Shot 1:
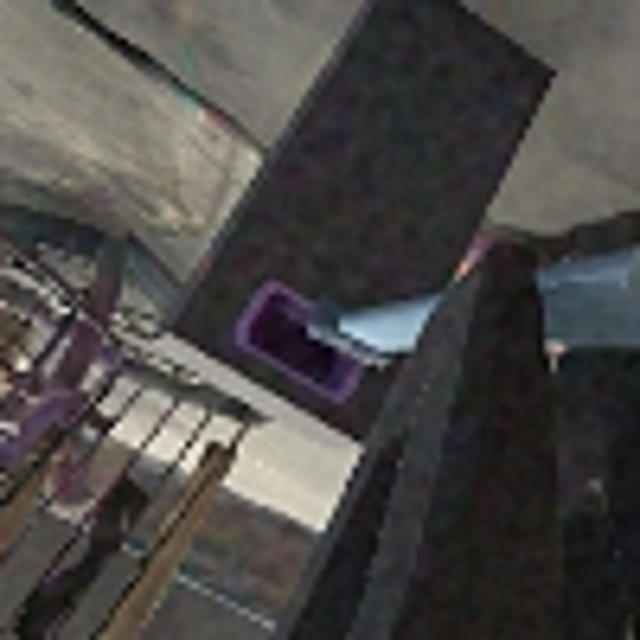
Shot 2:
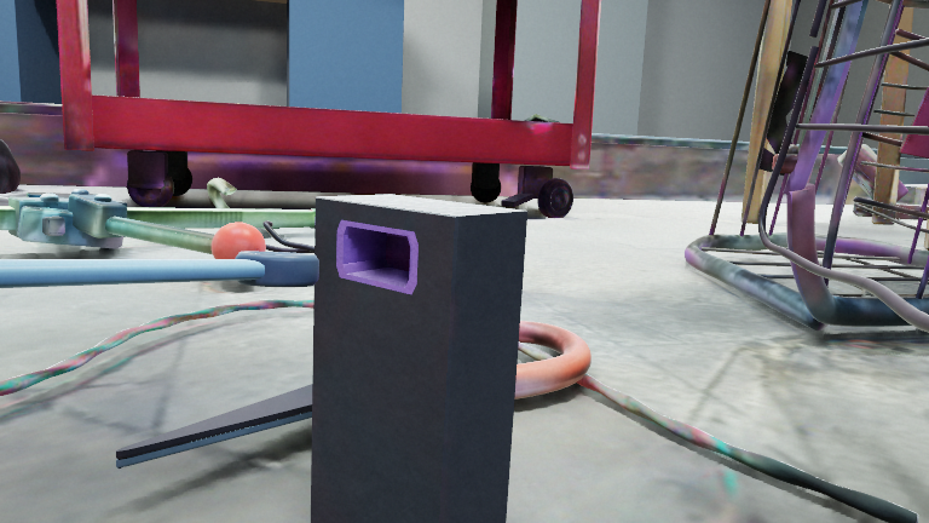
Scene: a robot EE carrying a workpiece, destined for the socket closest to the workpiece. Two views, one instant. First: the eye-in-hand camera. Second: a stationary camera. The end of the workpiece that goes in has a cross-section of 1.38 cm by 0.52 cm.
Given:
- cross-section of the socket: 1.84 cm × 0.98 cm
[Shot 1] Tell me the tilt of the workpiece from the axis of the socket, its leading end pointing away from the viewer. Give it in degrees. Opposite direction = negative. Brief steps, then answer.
If it were straight, the workpiece would be seen about 19° from end-on
It's seen about 12° from end-on
Its rear end leans 19 - 12 = 7° toward the viewer, so its leading end points away from the viewer
Answer: 7

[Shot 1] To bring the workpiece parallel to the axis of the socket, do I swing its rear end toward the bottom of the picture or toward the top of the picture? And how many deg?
Up, 2°

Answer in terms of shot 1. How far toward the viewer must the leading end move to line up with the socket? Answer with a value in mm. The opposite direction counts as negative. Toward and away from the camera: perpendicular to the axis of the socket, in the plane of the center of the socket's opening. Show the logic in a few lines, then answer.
Shot 1: leading end at (344, 333), socket at (305, 341)
Shot 2: leading end at (308, 268), socket at (375, 255)
Let g be the gap along the axis, d the offset away from shot 1's camera, and s the offset downward in shot 1
s ≈ 0.4 mm
In shot 1 it looks 6.0 mm out along the axis: 0.28 g + 0.96 d = 6.0
In shot 2 it looks 12.0 mm out along the axis: 0.72 g + 0.59 d + 0.36 s = 12.0
Solving: g = 14.9 mm, d = 1.9 mm
Answer: 1.9

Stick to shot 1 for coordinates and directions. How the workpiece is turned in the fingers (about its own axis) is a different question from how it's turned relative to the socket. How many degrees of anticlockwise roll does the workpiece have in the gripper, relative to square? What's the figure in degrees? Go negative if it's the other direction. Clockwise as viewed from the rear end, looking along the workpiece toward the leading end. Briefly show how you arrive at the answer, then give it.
Across its leading end, its midline runs from (337, 348) to (352, 317)
Square in the fingers, that would run from (339, 349) to (350, 316)
So it's rolled about 6° clockwise
Answer: -6

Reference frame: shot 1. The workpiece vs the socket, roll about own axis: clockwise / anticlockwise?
Anticlockwise

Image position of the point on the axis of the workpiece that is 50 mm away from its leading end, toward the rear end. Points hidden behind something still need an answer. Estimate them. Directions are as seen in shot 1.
(444, 323)

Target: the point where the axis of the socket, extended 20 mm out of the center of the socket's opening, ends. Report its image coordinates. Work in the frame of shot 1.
(343, 330)

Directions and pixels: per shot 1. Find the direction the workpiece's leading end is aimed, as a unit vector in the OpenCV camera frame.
[-0.34, 0.23, 0.91]

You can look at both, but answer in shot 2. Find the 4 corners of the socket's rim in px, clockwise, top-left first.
(343, 225), (410, 236), (408, 288), (342, 273)

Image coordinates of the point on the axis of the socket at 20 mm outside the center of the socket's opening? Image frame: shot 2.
(290, 267)

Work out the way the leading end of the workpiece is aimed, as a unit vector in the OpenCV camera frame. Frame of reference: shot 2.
[0.57, -0.01, 0.82]

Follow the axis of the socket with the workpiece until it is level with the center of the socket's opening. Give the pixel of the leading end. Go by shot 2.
(368, 259)

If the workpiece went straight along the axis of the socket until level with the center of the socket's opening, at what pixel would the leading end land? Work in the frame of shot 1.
(316, 341)
